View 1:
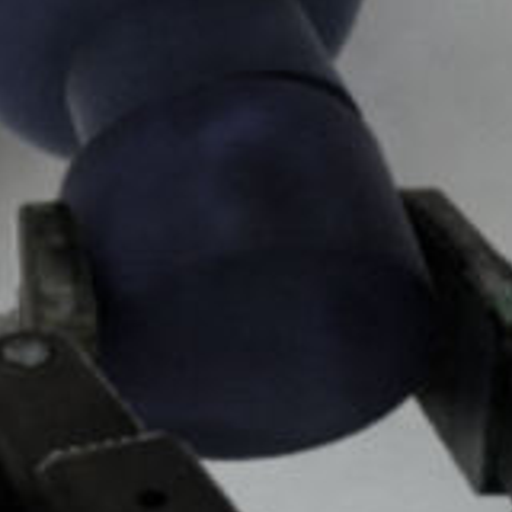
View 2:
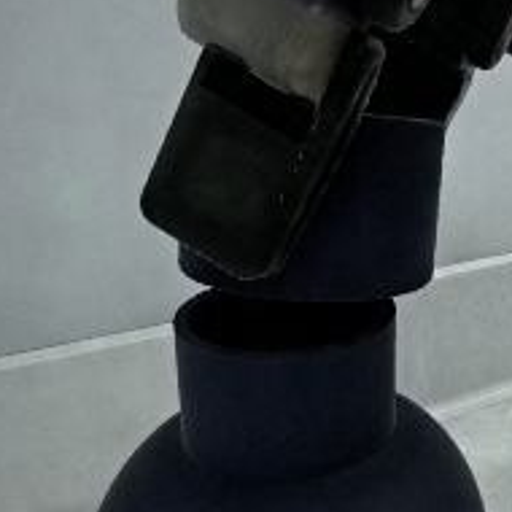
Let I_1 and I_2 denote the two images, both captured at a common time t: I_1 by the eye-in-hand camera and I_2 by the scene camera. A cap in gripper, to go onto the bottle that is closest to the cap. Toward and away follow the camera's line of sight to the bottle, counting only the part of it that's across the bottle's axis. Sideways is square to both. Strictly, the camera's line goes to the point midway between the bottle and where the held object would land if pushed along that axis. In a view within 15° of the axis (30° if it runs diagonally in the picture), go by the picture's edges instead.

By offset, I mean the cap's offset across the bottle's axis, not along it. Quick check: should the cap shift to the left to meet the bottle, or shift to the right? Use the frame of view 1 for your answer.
It should shift to the right.
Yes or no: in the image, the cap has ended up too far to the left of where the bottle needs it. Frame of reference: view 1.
Yes
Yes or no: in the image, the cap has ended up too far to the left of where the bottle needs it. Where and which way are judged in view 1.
Yes
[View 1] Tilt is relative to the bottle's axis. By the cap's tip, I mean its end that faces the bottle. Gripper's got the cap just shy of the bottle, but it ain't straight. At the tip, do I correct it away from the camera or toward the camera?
Toward
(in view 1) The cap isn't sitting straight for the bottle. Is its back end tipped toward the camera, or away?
Toward
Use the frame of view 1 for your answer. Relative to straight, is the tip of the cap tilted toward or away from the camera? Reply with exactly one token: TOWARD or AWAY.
AWAY
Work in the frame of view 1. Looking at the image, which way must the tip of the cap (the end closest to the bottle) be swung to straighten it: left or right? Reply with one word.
left
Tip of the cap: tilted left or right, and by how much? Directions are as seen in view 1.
Right by 7°
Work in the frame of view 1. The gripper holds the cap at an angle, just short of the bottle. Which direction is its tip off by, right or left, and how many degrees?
Right, 7 degrees
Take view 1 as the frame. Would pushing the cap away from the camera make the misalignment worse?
No
